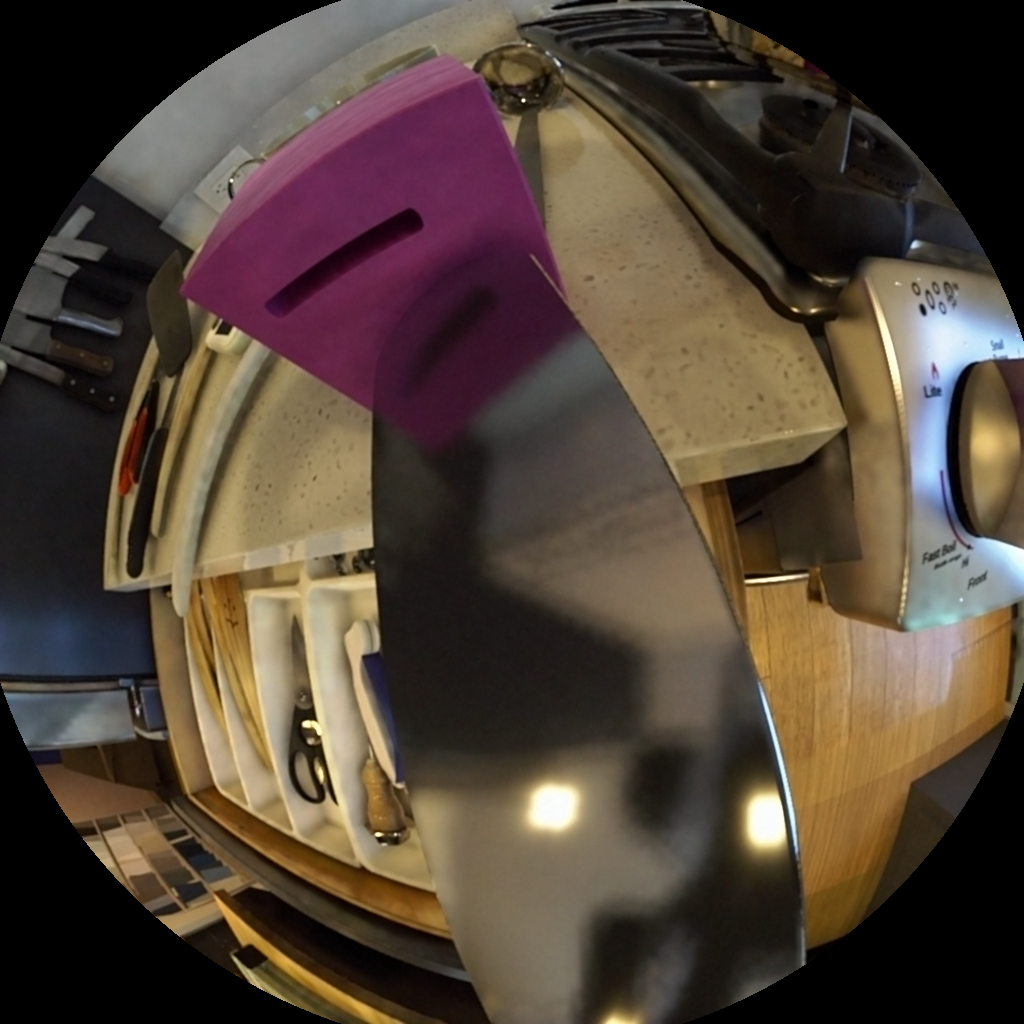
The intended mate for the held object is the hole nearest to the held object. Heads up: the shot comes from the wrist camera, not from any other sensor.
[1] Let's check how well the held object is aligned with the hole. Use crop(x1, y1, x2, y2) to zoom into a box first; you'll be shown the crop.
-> crop(140, 90, 680, 630)
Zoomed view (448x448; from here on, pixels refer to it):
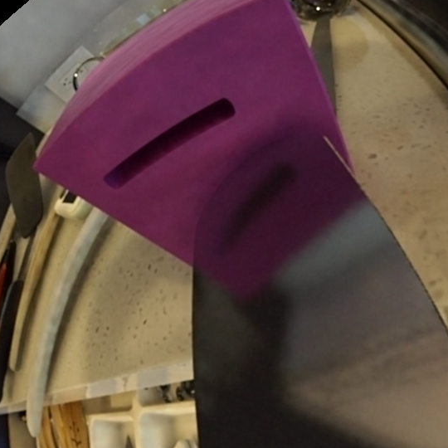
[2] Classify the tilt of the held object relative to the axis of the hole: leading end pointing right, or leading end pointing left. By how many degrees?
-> right, 3°
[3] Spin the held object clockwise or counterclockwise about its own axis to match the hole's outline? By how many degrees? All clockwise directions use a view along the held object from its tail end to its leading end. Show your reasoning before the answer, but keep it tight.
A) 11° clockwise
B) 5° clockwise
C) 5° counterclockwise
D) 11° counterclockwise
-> Across its leading end, its midline runs from [223, 180] to [278, 138]
Matched to the hole, that would run from [219, 176] to [282, 143]
So it's rolled about 11° counterclockwise
Answer: A
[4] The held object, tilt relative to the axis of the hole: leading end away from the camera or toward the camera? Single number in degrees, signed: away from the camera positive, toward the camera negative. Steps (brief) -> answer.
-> If it were straight, the held object would be seen about 39° from end-on
It's seen about 24° from end-on
Its tail end leans 39 - 24 = 15° toward the camera, so its leading end points away from the camera
Answer: 15
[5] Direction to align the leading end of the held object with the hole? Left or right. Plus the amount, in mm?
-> left, 16.8 mm
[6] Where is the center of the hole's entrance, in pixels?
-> [162, 145]
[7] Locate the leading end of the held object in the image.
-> [249, 159]
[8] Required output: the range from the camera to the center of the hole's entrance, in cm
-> 6.7 cm
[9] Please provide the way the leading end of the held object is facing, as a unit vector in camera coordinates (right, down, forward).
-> [-0.21, -0.85, 0.48]
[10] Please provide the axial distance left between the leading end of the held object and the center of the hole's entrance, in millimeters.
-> 6.5 mm
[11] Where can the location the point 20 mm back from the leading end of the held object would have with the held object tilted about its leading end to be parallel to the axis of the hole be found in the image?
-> [263, 240]
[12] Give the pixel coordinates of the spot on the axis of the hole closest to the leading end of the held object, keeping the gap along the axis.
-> [159, 165]
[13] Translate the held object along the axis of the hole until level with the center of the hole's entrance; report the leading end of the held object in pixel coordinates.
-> [246, 140]
